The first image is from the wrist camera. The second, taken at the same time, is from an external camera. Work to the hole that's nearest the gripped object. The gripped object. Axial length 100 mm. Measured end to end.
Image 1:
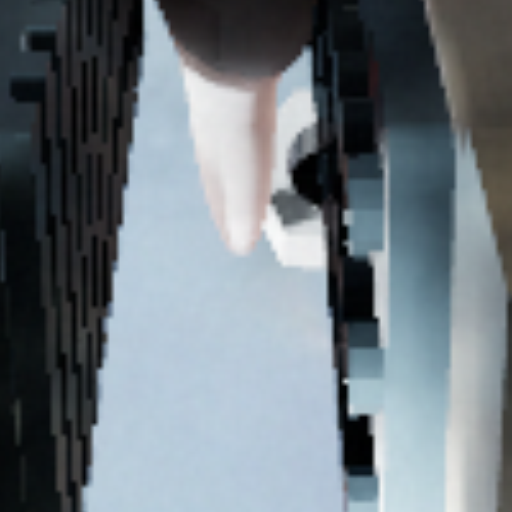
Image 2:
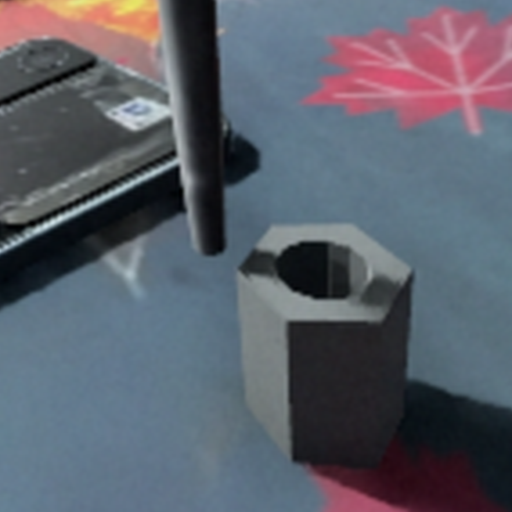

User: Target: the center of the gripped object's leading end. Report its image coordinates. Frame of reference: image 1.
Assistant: (241, 236)
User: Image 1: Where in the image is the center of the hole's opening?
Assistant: (333, 163)
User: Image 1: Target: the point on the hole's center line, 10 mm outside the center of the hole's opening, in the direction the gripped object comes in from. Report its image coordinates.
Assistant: (336, 142)
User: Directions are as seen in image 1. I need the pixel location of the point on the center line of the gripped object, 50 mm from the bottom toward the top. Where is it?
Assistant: (234, 129)
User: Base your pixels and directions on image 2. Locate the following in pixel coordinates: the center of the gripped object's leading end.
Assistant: (209, 245)
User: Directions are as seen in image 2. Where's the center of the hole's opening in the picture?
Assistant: (321, 268)
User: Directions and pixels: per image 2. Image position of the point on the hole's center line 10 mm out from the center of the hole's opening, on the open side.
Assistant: (321, 191)
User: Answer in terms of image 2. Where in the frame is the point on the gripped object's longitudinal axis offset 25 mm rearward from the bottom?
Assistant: (190, 46)
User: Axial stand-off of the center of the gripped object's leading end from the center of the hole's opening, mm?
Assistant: 0.5 mm
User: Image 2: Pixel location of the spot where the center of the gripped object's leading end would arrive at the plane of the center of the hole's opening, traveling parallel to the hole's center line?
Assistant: (210, 249)
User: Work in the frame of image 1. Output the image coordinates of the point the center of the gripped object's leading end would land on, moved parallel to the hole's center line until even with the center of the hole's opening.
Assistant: (241, 236)
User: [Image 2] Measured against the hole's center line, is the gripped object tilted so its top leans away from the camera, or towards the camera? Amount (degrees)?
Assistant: 0°
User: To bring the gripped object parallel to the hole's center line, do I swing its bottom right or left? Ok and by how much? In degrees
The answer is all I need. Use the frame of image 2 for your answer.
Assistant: 0°
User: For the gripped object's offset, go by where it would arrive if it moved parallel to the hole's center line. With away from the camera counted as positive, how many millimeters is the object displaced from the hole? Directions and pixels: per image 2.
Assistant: 2.7 mm
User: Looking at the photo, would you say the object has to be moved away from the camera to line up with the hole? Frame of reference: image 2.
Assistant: No
